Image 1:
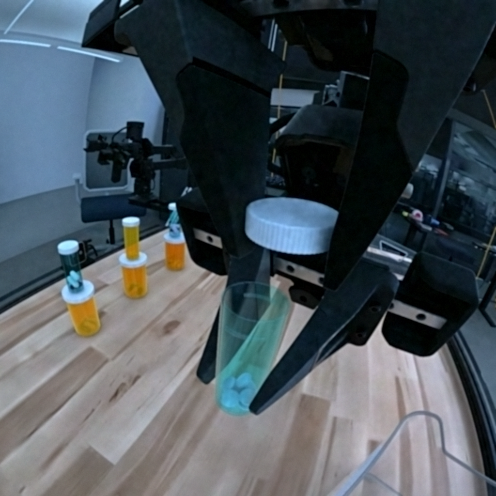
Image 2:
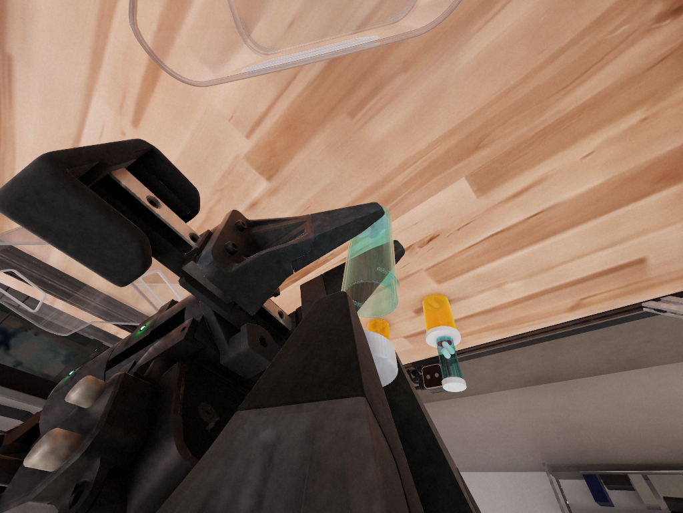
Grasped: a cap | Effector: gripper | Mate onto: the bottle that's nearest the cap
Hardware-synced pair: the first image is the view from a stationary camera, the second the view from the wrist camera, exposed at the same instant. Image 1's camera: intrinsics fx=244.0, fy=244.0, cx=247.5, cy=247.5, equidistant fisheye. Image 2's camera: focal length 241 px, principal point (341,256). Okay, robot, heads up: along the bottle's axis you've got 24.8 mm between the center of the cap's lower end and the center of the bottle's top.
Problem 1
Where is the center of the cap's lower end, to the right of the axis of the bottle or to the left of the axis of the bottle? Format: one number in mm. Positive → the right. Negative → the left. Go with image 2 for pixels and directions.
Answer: -4.6
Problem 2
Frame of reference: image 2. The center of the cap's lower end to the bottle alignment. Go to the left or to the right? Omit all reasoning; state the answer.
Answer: right
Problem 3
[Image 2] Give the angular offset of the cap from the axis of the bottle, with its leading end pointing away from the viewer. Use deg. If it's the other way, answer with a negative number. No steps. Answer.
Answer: 0.3
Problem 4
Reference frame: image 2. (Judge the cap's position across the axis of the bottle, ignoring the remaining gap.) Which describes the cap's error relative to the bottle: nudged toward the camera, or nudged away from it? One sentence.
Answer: It's nudged toward the camera.
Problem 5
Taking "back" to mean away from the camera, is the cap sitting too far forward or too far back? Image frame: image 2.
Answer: too far forward
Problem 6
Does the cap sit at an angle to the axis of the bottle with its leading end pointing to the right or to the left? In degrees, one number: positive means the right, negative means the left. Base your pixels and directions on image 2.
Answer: -6.6
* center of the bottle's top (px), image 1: (256,299)
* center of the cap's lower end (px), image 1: (292,232)
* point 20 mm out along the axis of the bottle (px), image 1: (266,242)
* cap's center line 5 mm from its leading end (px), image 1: (294,215)
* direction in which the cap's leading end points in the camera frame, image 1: [-0.04, 0.89, 0.45]
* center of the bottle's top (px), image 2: (368,301)
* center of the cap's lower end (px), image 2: (351,352)
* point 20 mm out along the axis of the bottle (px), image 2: (366,348)
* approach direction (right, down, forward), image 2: [0.13, -0.64, 0.76]
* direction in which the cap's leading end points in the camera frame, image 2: [0.01, -0.64, 0.77]
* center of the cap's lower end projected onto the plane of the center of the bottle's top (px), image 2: (357,291)
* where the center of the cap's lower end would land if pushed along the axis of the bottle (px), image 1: (275,304)
